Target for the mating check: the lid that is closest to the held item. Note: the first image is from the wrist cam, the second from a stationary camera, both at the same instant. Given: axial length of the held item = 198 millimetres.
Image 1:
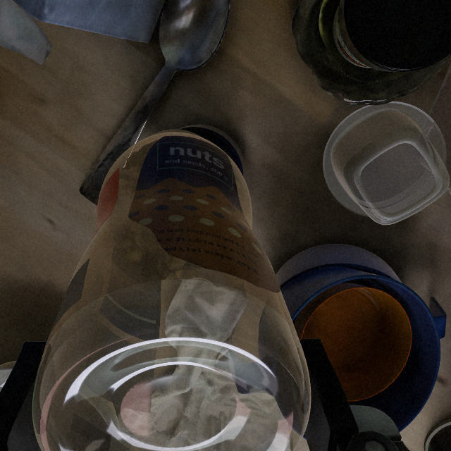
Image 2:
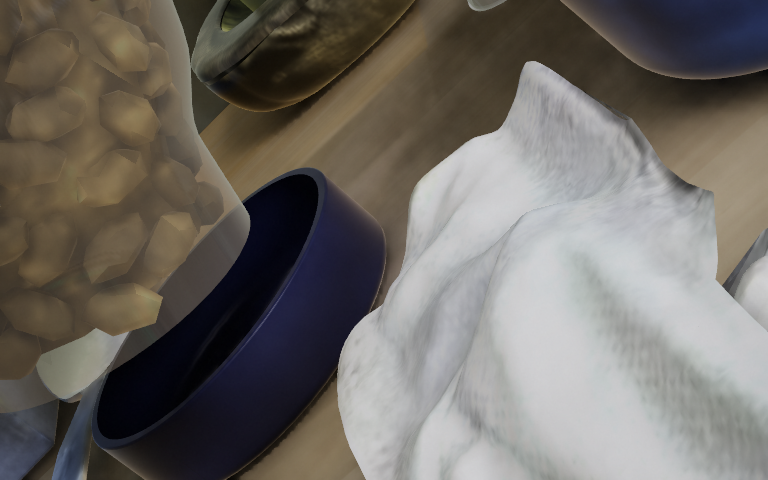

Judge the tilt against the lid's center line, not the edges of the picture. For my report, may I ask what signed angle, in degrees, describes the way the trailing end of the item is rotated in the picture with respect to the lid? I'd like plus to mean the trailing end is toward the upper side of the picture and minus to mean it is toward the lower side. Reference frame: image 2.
+15°
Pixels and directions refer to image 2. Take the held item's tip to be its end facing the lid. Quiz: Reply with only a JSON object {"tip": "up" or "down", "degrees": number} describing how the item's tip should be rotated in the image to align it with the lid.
{"tip": "up", "degrees": 15}
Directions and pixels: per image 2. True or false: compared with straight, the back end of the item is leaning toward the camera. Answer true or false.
true
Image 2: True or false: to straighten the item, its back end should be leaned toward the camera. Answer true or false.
false
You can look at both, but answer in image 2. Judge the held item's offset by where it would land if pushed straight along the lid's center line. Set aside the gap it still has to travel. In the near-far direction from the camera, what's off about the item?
It's too far from the camera.
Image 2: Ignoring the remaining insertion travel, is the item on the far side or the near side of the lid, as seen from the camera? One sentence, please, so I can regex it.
It is on the far side.
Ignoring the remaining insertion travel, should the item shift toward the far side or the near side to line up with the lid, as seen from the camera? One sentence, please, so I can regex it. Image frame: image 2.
It should shift toward the near side.
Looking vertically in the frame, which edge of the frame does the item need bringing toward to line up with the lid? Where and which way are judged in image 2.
The top edge
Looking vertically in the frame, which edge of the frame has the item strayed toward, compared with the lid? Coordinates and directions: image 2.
The bottom edge
